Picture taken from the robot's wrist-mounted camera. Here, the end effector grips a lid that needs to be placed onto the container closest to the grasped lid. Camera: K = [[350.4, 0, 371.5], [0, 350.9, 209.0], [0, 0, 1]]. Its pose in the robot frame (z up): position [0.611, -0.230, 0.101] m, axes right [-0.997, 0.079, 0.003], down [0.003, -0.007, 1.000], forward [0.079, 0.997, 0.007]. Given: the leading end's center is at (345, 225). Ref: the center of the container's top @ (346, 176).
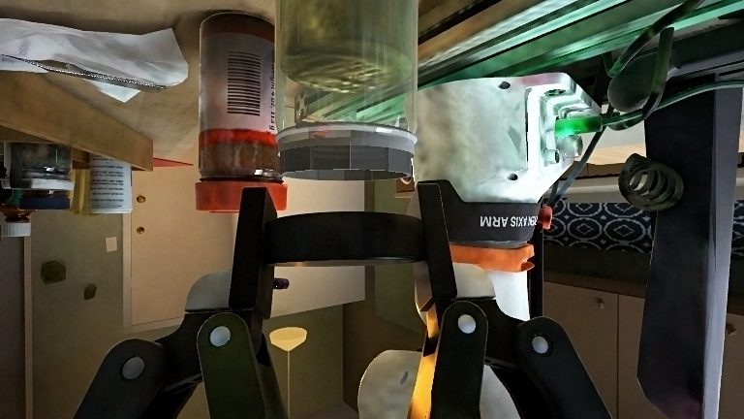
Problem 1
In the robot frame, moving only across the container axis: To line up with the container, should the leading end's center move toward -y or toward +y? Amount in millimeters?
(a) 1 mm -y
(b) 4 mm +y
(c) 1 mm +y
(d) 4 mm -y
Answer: b

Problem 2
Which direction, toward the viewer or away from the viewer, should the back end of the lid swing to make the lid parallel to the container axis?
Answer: away

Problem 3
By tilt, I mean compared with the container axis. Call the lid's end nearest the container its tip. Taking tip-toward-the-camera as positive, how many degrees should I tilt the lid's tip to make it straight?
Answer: 11 degrees

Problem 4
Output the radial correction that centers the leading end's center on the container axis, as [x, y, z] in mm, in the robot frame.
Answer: [0.2, 4.3, 0.0]

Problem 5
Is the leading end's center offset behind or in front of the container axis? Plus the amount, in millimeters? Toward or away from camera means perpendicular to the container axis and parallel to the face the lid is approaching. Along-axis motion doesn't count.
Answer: Unclear from this view: somewhere between 12 mm in front and 4 mm behind. I'd look again from closer, or from another side.

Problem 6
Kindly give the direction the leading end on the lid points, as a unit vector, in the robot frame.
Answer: [0.04, 0.19, -0.98]

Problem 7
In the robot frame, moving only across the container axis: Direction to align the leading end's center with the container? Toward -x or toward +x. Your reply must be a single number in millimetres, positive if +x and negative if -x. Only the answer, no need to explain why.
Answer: 0
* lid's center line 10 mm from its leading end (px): (345, 255)
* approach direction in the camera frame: [0.00, -1.00, -0.01]
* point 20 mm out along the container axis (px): (346, 234)
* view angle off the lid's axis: 82°
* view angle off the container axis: 85°
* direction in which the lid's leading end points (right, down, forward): [-0.03, -0.98, 0.18]
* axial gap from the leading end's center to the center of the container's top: 16 mm
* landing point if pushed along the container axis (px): (345, 174)
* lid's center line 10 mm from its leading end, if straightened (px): (345, 255)
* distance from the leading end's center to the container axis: 4 mm
